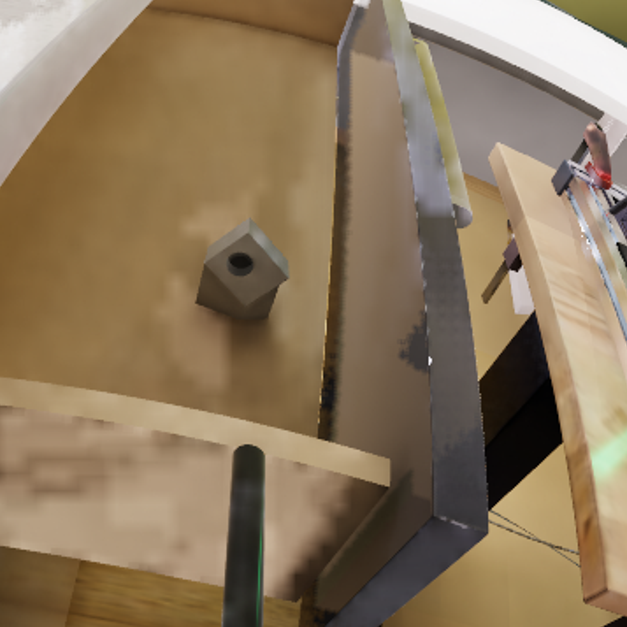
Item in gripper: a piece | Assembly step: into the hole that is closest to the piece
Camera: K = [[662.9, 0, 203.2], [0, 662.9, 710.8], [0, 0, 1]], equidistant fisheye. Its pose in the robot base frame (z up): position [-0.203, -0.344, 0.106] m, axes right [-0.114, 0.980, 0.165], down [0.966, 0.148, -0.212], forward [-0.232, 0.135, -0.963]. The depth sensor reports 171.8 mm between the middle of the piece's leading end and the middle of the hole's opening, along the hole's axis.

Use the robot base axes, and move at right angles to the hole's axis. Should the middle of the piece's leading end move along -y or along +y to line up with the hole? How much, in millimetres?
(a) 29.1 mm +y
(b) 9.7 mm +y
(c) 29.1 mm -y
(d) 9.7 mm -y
d
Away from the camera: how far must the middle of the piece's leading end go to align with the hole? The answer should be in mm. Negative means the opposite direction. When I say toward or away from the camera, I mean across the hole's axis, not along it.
1.4
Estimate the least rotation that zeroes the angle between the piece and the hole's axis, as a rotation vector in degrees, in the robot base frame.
[0, -1, 0]
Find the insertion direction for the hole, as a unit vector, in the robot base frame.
[-0.95, 0.03, -0.30]
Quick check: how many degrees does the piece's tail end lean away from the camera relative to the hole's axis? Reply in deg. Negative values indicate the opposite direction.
1
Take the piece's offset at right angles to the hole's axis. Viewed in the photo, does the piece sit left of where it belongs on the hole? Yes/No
No
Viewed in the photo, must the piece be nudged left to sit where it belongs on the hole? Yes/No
Yes
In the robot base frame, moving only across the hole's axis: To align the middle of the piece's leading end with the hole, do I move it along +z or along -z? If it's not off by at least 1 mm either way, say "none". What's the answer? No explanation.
-z
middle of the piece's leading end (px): (248, 456)
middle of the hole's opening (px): (239, 264)
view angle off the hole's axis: 20°
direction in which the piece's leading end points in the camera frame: [0.08, -0.86, 0.51]
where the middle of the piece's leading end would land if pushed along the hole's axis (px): (260, 264)
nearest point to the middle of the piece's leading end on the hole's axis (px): (215, 457)
